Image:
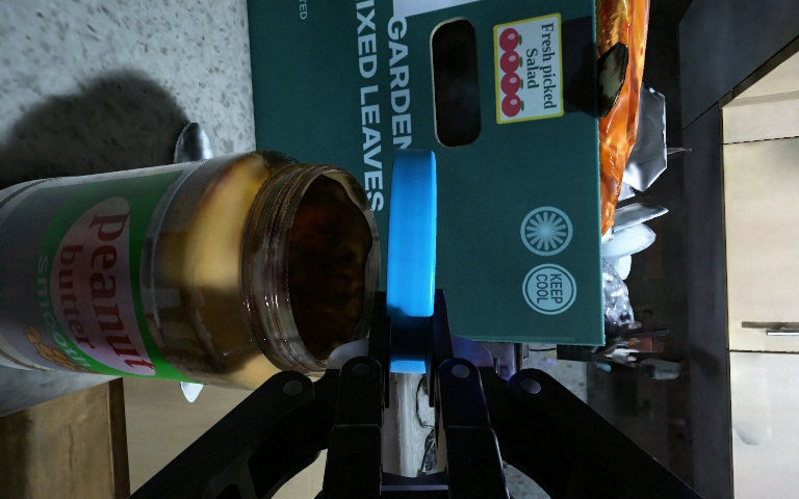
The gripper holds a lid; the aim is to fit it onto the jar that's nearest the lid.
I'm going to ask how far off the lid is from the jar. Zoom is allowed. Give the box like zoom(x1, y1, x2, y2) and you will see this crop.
zoom(230, 60, 560, 390)
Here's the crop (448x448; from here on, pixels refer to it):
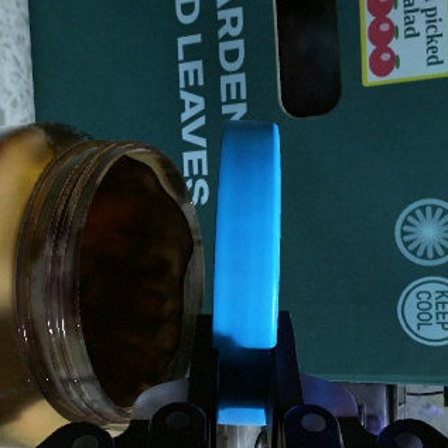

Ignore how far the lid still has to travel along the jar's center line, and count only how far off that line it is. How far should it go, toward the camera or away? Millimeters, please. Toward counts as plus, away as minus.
+10.6 mm

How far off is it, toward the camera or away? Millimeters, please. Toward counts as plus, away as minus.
-10.6 mm

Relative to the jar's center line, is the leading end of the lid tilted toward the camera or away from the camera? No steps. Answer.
toward

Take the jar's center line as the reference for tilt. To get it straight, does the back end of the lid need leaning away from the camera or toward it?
Toward the camera

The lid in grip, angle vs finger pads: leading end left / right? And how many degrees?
left, 88°

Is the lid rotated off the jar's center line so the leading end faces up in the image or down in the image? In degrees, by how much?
up, 3°

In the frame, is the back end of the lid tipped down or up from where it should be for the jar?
down

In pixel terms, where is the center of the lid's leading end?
[221, 270]

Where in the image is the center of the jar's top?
[153, 278]

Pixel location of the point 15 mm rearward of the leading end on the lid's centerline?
[268, 271]

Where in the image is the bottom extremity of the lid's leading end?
[216, 419]

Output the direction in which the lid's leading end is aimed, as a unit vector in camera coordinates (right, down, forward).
[-1.00, -0.03, 0.03]

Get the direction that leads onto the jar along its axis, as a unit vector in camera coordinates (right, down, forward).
[-0.94, 0.03, 0.34]

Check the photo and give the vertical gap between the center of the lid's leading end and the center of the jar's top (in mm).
18.9 mm

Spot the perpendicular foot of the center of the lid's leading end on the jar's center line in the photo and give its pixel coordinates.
[209, 277]

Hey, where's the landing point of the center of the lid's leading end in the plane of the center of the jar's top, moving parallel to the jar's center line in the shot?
[168, 271]

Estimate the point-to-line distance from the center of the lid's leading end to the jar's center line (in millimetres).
10.8 mm
